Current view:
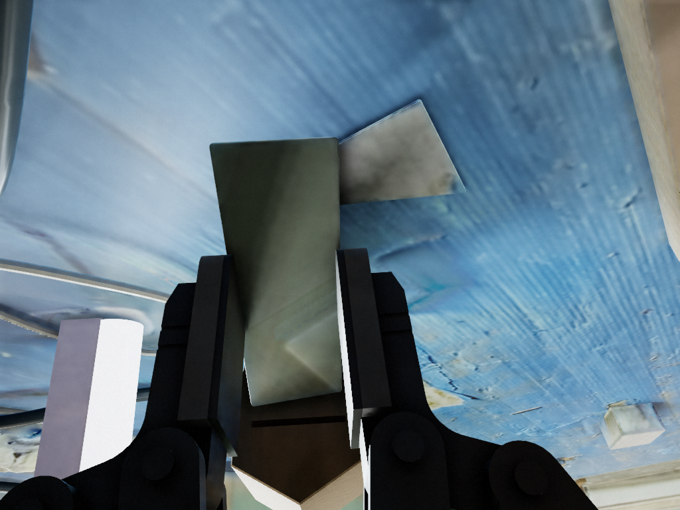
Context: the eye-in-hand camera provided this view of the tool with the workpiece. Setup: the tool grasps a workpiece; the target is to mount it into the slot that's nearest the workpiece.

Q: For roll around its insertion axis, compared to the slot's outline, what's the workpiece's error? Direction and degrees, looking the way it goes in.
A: Counterclockwise 7.0°
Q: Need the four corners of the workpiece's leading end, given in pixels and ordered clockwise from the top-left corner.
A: (252, 404), (340, 391), (340, 394), (252, 407)
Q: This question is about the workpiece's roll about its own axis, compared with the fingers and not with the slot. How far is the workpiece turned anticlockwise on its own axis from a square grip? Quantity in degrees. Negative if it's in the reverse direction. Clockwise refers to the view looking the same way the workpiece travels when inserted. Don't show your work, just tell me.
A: 5.9
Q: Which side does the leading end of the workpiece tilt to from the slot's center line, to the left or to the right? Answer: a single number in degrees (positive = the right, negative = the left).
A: -5.7
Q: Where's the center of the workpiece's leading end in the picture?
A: (297, 399)
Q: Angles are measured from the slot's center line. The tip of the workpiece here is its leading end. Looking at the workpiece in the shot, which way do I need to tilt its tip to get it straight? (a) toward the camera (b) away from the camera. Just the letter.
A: b
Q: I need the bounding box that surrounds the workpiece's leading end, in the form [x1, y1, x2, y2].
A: [252, 391, 340, 407]
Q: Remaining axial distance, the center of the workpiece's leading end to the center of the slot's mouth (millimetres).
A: 5 mm
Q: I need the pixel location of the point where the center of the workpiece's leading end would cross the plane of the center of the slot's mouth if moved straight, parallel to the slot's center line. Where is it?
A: (298, 406)
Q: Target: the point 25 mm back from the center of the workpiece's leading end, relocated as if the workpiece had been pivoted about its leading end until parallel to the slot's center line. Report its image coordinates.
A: (288, 359)
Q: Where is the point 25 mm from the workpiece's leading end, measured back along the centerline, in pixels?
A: (290, 324)
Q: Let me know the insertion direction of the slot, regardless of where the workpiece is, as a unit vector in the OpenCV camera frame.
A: [0.01, 0.60, 0.80]
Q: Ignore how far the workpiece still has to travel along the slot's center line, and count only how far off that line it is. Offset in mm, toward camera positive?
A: -4 mm
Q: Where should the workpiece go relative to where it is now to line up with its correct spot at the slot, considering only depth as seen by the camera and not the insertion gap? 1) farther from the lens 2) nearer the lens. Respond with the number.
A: 2
